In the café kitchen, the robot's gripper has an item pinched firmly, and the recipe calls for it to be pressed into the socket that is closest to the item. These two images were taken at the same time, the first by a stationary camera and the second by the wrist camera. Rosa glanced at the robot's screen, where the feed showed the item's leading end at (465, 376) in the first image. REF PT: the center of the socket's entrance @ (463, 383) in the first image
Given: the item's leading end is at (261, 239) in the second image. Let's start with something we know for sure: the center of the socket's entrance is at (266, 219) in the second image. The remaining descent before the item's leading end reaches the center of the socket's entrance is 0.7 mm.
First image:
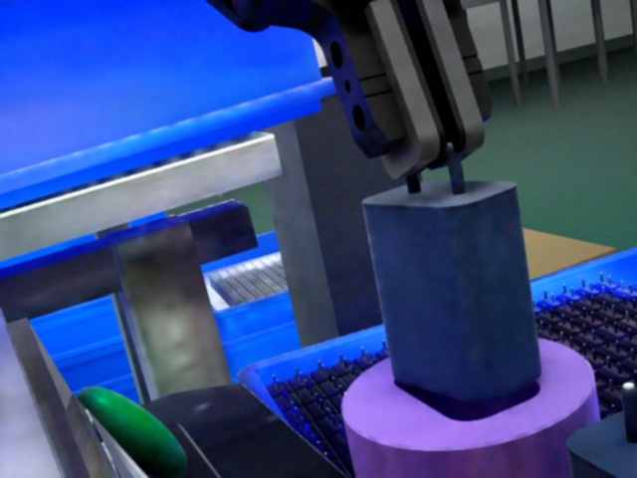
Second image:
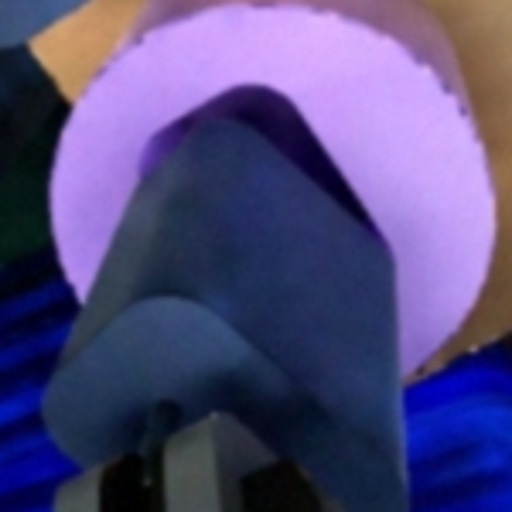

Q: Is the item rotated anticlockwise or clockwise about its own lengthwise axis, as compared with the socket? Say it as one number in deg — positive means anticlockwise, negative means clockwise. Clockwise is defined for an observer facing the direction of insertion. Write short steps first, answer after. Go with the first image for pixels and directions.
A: Across its leading end, its midline runs from (432, 394) to (497, 359)
Matched to the socket, that would run from (425, 391) to (504, 361)
So it's rolled about 14° anticlockwise
Answer: 14

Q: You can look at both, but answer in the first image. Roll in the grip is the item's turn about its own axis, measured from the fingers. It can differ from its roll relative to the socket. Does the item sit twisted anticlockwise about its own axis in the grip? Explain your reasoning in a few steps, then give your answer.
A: Across its leading end, its midline runs from (432, 394) to (497, 359)
Square in the fingers, that would run from (424, 390) to (505, 362)
So it's rolled about 16° anticlockwise
Answer: Yes

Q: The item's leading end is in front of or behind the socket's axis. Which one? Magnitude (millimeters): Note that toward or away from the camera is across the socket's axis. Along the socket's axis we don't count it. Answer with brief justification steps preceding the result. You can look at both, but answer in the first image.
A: The first image: leading end at (465, 376), socket at (463, 383)
The second image: leading end at (261, 239), socket at (266, 219)
Let g be the gap along the axis, d the offset away from the first image's camera, and s the offset to the right in the first image
s ≈ 0.8 mm
In the first image it looks 1.8 mm out along the axis: 0.91 g + 0.42 d = 1.8
In the second image it looks 2.8 mm out along the axis: 0.43 g + 0.88 d + 0.19 s = 2.8
Solving: g = 0.8 mm, d = 2.6 mm
Answer: Behind, 2.6 mm

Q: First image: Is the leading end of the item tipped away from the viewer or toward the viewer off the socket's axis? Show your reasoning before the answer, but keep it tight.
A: Leading end at (465, 376)
50 mm back along its center line: (434, 183)
If it were straight, that would be at (432, 185)
The difference has a component of 1.3 px away from the viewer
At about 0.87 px/mm, that's 1.3 / 0.87 = 1.5 mm
Its back end leans asin(1.5 / 50) = 2° that way, so its leading end points toward the viewer
Answer: Toward
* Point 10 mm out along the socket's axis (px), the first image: (457, 346)
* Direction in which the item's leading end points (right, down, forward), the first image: [0.18, 0.96, 0.22]
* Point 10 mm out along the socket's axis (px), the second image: (261, 251)
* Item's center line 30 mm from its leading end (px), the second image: (240, 360)
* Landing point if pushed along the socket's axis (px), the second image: (262, 236)
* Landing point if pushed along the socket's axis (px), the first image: (466, 378)

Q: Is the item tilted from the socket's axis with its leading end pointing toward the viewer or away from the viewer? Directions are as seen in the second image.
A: Toward

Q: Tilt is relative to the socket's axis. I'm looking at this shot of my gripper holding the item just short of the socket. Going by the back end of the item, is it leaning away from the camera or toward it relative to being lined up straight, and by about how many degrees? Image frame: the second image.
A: Away from the camera, 2°
